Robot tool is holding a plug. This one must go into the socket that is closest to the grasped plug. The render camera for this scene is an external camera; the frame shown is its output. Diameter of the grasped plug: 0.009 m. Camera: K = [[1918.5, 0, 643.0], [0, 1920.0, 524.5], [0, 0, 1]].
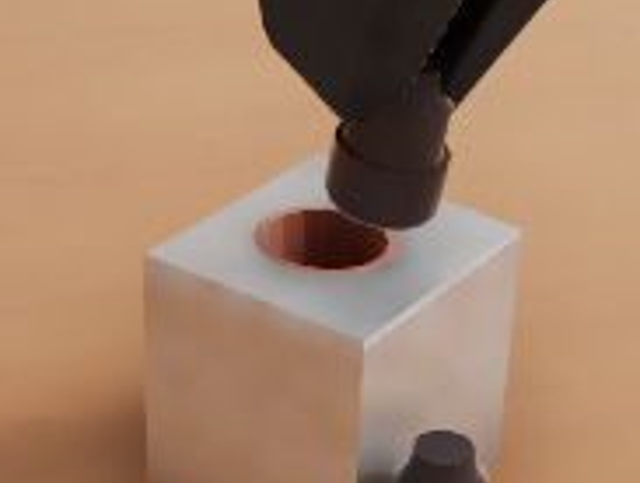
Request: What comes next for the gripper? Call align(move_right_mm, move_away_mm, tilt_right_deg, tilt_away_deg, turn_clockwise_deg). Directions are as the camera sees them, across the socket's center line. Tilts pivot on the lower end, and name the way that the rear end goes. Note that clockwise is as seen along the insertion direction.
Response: align(-4.0, 0.2, -8, 2, 0)
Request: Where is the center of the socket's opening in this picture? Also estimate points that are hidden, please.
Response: (326, 238)
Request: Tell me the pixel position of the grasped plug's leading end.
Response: (379, 206)
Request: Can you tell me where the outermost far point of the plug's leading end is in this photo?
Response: (380, 178)
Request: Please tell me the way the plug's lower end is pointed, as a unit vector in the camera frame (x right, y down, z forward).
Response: [-0.27, 0.76, 0.59]
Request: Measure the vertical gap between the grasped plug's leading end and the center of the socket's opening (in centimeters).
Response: 0.33
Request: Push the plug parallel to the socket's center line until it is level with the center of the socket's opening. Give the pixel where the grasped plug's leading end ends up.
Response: (377, 243)
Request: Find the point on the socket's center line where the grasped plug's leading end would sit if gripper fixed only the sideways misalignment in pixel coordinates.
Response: (328, 201)
